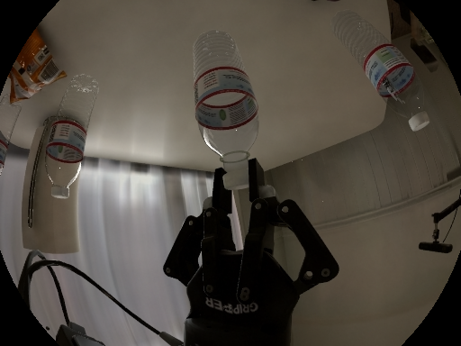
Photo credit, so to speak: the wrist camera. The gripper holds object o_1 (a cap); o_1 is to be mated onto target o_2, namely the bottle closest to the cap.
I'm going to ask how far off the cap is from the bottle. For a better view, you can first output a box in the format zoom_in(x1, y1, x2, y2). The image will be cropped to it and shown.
zoom_in(190, 110, 290, 210)
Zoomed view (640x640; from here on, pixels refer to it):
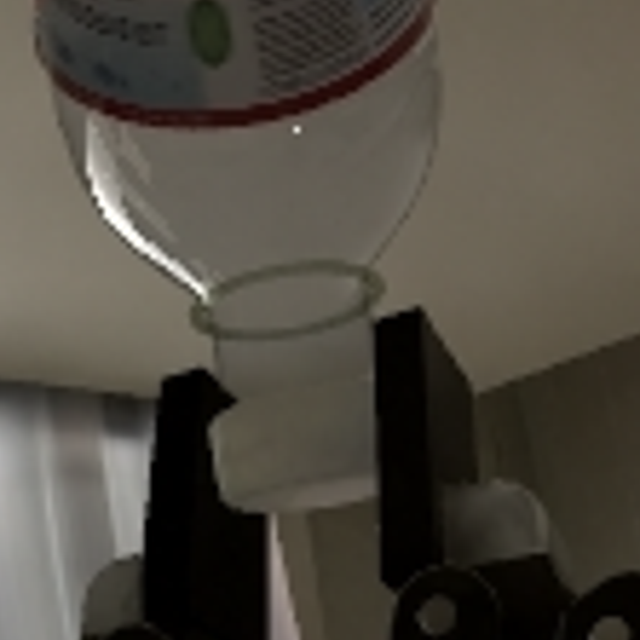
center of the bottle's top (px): (299, 374)
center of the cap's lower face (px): (310, 411)
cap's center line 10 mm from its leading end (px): (321, 481)
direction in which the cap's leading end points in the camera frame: [-0.15, -0.96, 0.25]
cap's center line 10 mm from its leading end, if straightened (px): (321, 481)
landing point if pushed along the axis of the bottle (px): (304, 380)
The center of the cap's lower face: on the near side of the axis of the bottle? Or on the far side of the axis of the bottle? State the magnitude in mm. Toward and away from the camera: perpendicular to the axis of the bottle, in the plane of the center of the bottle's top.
Hard to tell from this view: probably between 1.0 mm to the near side and 11.0 mm to the far side. I'd look again from closer, or from another side.
